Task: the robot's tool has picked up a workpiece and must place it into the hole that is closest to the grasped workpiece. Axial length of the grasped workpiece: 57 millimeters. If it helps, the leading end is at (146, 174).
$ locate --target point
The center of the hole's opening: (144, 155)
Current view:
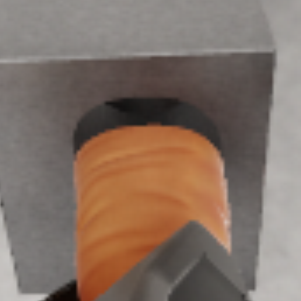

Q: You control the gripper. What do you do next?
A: It's lined up and straight, so guide it straight in.
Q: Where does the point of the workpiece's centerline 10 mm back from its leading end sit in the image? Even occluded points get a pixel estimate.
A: (149, 211)
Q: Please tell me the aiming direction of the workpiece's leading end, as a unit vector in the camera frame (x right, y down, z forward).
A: [0.02, -0.57, 0.82]
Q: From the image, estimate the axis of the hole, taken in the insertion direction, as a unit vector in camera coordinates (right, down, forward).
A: [0.04, -0.55, 0.84]
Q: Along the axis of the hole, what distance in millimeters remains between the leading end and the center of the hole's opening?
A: 5.8 mm
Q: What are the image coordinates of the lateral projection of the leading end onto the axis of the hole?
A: (145, 174)
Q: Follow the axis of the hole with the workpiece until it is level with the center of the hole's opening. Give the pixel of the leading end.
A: (145, 155)
